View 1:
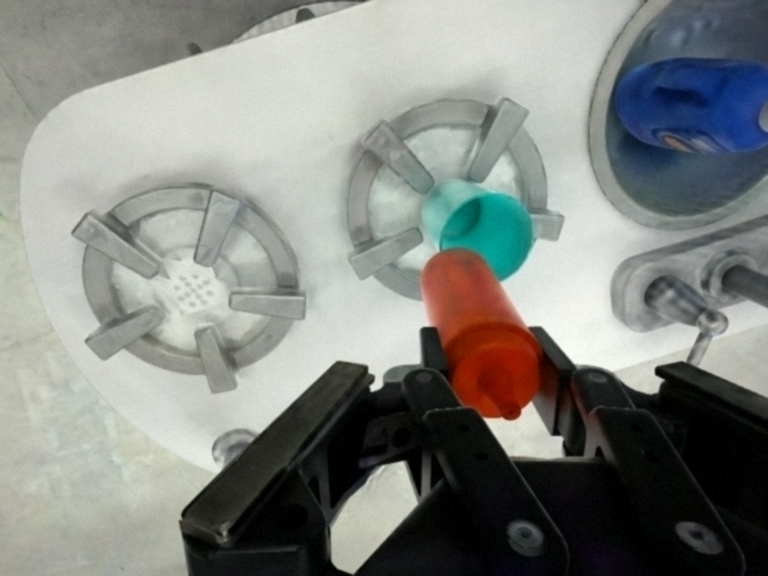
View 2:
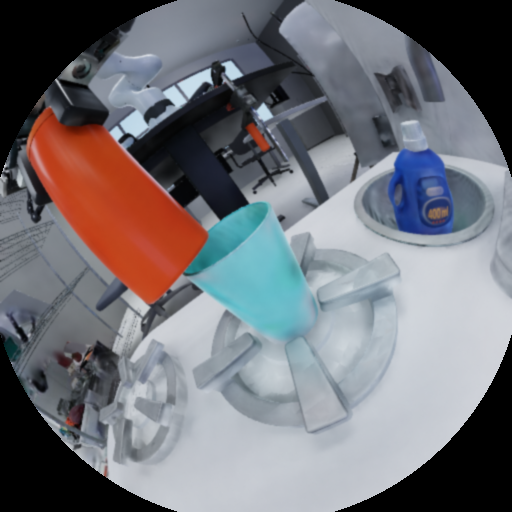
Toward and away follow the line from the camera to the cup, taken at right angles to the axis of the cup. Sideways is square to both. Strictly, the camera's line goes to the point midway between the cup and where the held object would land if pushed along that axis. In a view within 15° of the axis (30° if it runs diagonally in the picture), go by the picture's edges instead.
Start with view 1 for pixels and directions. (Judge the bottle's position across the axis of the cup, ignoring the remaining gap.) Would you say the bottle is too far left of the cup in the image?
Yes

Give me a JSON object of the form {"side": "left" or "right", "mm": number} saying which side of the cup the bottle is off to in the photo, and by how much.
{"side": "left", "mm": 15.9}

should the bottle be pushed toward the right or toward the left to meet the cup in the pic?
toward the right

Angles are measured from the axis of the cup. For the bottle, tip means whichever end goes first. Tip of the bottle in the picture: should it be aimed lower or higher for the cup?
higher

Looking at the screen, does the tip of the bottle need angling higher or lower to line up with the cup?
Higher

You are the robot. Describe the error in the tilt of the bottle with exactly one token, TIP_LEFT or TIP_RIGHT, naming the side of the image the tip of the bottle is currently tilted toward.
TIP_RIGHT

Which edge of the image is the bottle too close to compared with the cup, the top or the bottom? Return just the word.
bottom

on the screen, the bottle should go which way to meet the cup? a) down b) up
b
